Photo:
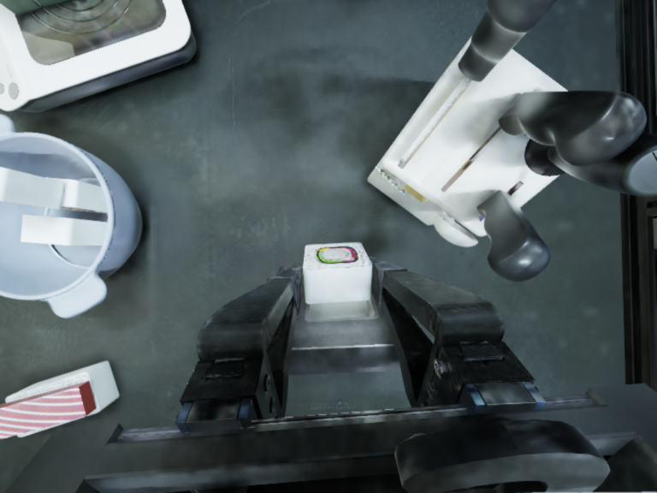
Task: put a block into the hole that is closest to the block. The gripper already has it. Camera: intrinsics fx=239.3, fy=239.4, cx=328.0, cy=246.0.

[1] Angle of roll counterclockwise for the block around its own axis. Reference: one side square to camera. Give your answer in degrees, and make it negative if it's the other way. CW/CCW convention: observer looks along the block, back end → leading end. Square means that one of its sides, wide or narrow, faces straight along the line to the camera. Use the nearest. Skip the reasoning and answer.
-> +5

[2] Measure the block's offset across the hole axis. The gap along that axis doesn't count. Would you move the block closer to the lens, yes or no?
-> No

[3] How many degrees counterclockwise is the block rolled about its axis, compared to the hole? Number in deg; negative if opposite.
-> +2

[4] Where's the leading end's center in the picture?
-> x=335, y=285

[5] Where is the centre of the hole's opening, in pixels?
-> x=340, y=297

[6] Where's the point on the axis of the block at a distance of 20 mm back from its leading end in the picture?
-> x=335, y=256

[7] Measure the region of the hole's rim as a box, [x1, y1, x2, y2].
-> [308, 280, 376, 319]

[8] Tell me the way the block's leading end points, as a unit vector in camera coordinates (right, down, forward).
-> [0.02, 0.92, 0.39]

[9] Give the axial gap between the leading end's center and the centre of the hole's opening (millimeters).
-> 11 mm

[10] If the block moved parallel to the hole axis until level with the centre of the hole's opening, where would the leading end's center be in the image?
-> x=336, y=299

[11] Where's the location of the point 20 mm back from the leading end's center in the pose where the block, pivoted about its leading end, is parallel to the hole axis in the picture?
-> x=335, y=257

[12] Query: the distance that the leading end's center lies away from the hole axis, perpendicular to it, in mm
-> 3 mm
